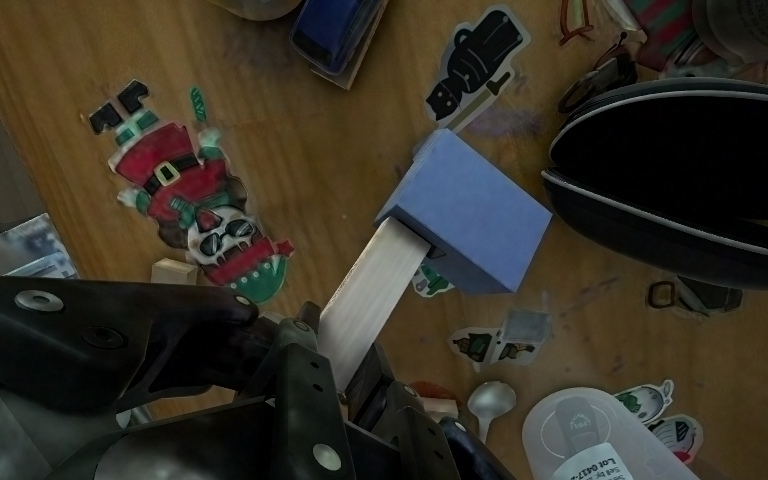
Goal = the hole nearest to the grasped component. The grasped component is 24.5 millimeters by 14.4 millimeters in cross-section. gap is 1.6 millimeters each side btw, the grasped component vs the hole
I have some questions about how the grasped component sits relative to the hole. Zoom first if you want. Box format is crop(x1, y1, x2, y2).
crop(240, 190, 500, 450)
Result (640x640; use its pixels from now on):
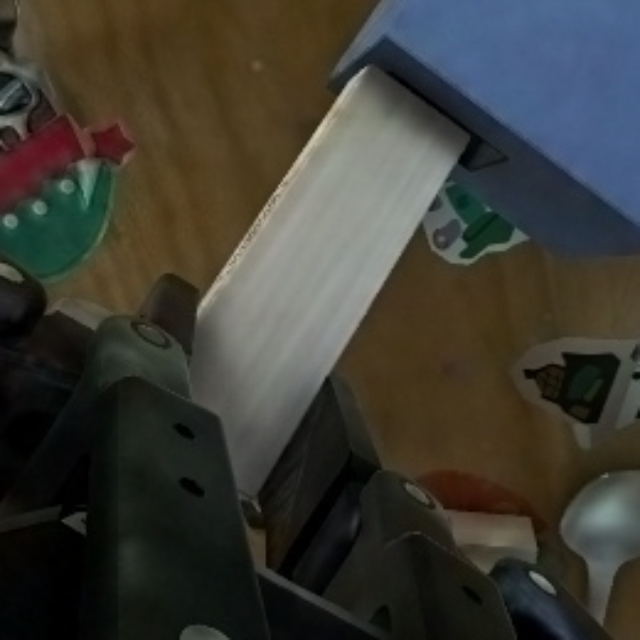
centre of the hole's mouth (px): [433, 124]
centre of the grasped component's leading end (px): [409, 106]
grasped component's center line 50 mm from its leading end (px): [270, 325]
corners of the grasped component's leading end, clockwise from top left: [350, 79], [371, 60], [473, 135], [445, 147]
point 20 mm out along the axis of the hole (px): [383, 205]
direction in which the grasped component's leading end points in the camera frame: [0.52, -0.79, 0.31]
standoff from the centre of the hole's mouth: 1 mm
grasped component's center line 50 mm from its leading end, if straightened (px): [271, 325]
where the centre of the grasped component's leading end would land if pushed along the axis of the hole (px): [413, 101]
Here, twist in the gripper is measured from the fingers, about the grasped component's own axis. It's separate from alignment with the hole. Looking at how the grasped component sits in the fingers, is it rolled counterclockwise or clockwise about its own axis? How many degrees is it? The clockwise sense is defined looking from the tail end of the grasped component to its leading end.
counterclockwise, 2°
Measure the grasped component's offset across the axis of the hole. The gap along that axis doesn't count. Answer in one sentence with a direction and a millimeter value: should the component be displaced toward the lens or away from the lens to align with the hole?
It should be displaced 5 mm away from the lens.
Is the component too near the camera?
Yes
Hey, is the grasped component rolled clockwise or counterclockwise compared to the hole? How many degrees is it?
counterclockwise, 1°
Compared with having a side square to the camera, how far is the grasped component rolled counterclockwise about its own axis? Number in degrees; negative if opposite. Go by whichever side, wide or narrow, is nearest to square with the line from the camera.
-10
